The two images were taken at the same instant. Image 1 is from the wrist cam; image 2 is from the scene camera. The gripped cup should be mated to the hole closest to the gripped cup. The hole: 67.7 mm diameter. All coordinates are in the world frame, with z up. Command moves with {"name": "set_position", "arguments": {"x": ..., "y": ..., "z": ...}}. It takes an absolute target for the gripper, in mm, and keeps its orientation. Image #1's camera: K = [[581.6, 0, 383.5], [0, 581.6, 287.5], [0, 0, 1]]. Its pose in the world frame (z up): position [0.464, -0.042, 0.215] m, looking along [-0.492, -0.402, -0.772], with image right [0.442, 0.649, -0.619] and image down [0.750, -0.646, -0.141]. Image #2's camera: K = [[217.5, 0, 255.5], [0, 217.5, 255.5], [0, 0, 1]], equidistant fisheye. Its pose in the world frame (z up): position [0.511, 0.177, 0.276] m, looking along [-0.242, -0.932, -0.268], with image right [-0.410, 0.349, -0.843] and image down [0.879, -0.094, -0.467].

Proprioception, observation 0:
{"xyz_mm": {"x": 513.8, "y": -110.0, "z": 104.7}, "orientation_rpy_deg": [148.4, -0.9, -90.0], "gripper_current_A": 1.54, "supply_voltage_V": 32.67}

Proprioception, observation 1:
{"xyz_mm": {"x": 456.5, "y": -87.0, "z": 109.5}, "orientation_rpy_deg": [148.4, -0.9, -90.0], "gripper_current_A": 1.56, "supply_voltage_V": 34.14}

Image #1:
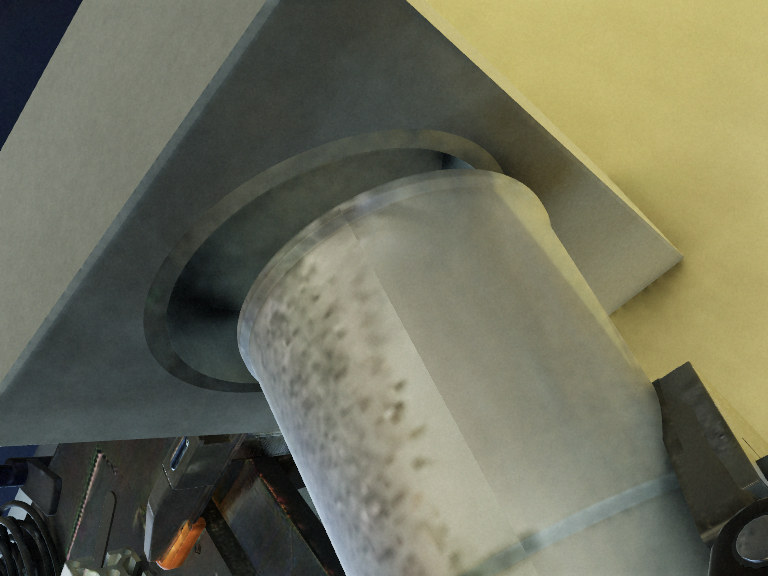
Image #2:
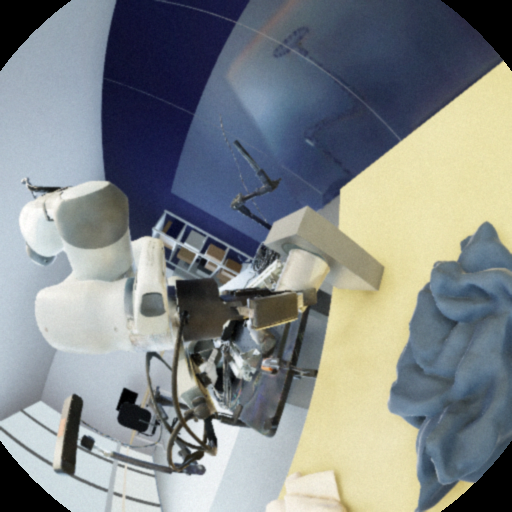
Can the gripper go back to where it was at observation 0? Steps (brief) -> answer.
Now at {"x": 456.5, "y": -87.0, "z": 109.5}
Move by {"x": 57.3, "y": -23.0, "z": -4.8}
x: 456.5 + 57.3 = 513.8
y: -87.0 - 23.0 = -110.0
z: 109.5 - 4.8 = 104.7
So: {"name": "set_position", "arguments": {"x": 513.8, "y": -110.0, "z": 104.7}}
